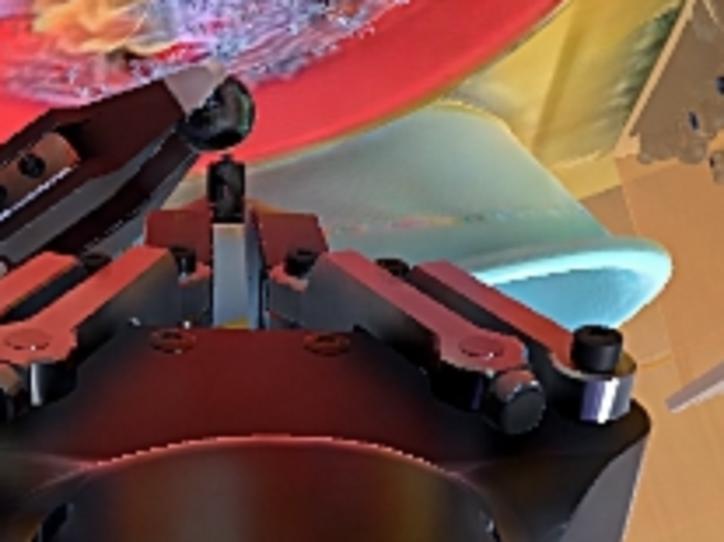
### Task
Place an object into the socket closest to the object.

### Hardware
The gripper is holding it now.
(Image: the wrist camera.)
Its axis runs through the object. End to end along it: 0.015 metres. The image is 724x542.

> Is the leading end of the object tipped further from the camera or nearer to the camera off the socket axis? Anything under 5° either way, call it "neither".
nearer
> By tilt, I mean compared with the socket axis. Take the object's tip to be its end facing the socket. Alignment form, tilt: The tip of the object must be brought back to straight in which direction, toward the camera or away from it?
The tip must be brought back 14.3° away from the camera.
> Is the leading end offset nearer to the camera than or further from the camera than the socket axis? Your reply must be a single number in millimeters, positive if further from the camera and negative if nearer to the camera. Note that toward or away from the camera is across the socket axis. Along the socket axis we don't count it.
-2.2
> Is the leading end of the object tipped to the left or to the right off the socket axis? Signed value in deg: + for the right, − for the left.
+16.7
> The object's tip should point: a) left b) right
a
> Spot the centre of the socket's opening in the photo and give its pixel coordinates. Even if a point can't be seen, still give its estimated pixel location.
x=222, y=140
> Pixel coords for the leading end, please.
x=227, y=153
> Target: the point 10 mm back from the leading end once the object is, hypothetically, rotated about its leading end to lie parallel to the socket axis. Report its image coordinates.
x=239, y=196
